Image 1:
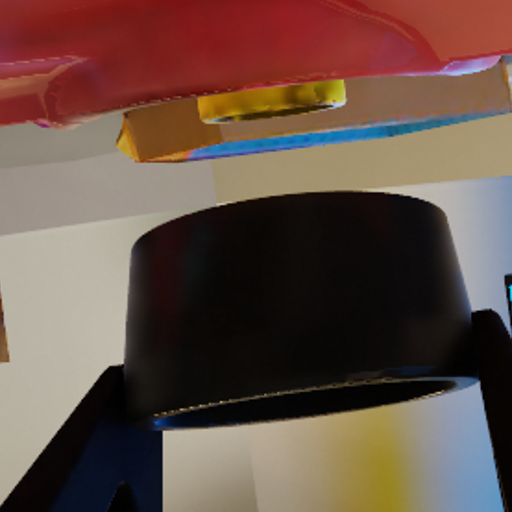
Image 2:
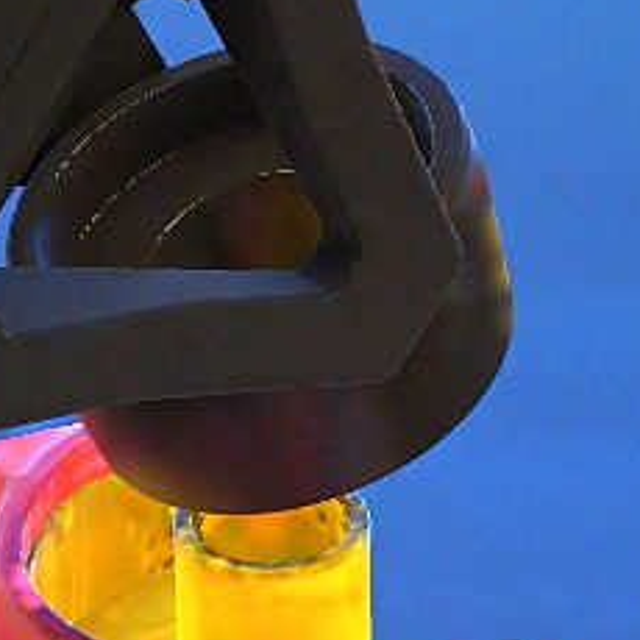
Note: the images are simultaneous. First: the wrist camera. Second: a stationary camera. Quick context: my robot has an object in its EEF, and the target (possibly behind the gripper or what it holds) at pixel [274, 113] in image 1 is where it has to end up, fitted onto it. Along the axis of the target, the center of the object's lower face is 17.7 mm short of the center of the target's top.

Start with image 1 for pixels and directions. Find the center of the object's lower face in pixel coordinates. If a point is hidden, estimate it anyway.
[292, 239]

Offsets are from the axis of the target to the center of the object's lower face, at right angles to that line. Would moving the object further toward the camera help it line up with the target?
Yes

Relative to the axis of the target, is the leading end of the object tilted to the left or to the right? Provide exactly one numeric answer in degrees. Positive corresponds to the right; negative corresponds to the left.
2

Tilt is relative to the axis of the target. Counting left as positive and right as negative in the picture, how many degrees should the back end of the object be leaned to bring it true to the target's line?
-2°

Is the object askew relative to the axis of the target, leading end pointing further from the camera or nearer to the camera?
Further

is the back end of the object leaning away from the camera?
no

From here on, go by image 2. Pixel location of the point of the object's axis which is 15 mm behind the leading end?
[255, 248]

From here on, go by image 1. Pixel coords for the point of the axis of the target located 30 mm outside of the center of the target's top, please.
[303, 330]

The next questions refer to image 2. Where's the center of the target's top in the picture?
[271, 516]

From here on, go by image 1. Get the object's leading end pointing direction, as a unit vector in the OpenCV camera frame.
[-0.13, -0.94, 0.32]

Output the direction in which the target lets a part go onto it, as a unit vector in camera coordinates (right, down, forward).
[-0.13, -0.99, 0.00]

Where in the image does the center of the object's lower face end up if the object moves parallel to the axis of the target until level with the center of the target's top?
[275, 115]

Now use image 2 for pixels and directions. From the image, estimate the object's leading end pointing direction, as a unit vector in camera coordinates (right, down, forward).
[0.31, 0.72, 0.62]

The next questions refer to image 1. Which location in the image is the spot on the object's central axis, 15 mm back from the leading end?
[303, 345]

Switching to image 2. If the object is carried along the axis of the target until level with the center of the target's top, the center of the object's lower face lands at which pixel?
[302, 507]

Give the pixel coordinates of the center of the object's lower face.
[300, 359]

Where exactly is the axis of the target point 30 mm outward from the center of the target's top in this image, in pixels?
[266, 260]

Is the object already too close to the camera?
No
